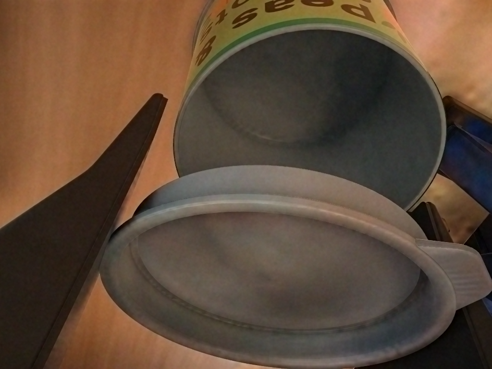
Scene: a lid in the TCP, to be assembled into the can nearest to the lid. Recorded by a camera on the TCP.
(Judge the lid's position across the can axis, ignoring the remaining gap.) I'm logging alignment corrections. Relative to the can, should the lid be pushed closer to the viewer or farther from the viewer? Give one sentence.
It should be pushed closer to the viewer.

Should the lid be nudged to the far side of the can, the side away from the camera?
No

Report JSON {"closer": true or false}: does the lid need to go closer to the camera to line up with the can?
{"closer": true}

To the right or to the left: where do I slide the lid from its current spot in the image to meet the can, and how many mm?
To the right, 9.0 mm

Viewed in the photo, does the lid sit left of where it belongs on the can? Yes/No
Yes

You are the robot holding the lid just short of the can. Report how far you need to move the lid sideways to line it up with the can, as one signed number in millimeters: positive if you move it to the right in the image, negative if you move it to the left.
+9.0 mm

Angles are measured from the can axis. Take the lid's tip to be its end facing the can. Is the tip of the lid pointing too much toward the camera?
Yes

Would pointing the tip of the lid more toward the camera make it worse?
Yes

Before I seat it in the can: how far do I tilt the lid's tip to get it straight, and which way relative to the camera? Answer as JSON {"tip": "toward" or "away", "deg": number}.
{"tip": "away", "deg": 11}

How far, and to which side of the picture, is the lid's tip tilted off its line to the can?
8° to the right

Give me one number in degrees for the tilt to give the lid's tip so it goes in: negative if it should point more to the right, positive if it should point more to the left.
+8°

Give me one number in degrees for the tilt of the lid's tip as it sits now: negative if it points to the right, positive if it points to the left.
-8°
